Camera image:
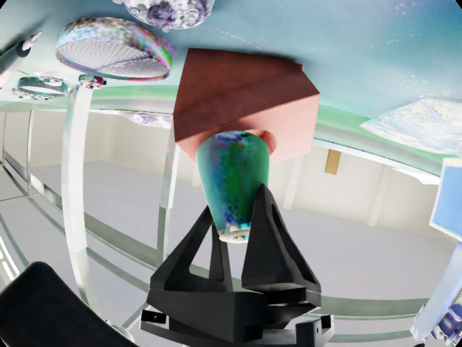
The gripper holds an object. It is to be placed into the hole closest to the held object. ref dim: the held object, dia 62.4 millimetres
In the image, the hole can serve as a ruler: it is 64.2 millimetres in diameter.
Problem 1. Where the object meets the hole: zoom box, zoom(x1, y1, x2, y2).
zoom(110, 80, 290, 260)
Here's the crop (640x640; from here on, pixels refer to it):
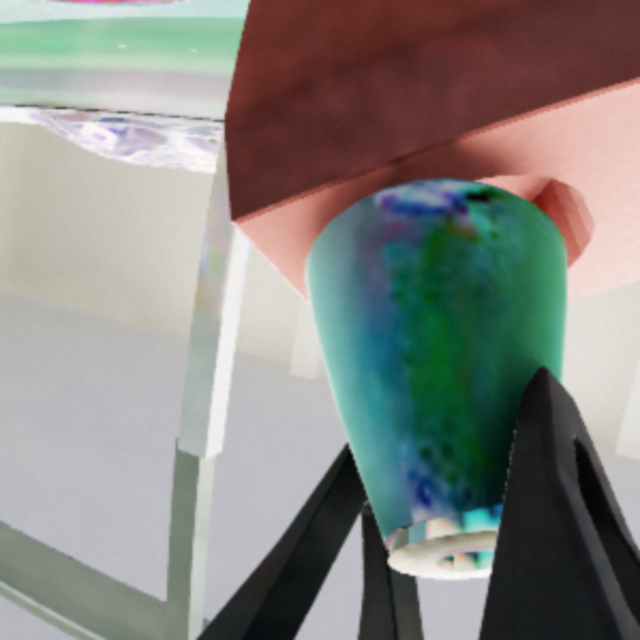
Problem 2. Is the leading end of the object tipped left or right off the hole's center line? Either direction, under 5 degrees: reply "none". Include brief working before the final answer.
Leading end at [435, 264]
50 mm back along its center line: [453, 454]
If it were straight, that would be at [490, 459]
The difference has a component of 32.1 px left
At about 4.84 px/mm, that's 32.1 / 4.84 = 6.6 mm
Its rear end leans asin(6.6 / 50) = 8° that way, so its leading end points right
So: Right
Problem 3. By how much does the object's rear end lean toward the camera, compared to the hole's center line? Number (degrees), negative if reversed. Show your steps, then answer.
If it were straight, the object would be seen about 58° from end-on
It's seen about 50° from end-on
Its rear end leans 58 - 50 = 8° toward the camera, so its leading end points away from the camera
So: 8
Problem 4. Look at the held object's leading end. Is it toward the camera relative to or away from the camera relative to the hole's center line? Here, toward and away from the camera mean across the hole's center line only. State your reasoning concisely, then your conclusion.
Leading end at [435, 264], hole at [480, 255]
Gap along the axis ≈ 8.3 mm
Pushed straight in, it lands at [427, 236]
Its miss has a component of 33.1 px toward the camera
Scale that way ≈ 2.11 px/mm
Offset = 33.1 / 2.11 = 15.7 mm
So: Toward
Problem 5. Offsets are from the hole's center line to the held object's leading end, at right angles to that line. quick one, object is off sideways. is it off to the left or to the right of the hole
to the left
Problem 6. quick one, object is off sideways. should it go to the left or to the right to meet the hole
to the right
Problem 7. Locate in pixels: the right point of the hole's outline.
[595, 221]
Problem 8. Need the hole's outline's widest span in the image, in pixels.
242 px
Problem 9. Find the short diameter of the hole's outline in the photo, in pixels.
127 px
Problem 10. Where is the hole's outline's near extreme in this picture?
[462, 183]
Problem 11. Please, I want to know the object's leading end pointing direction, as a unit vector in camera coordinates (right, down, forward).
[-0.07, -0.82, 0.57]
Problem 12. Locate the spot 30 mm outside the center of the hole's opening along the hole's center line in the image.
[512, 354]
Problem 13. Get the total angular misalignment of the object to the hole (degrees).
12 degrees
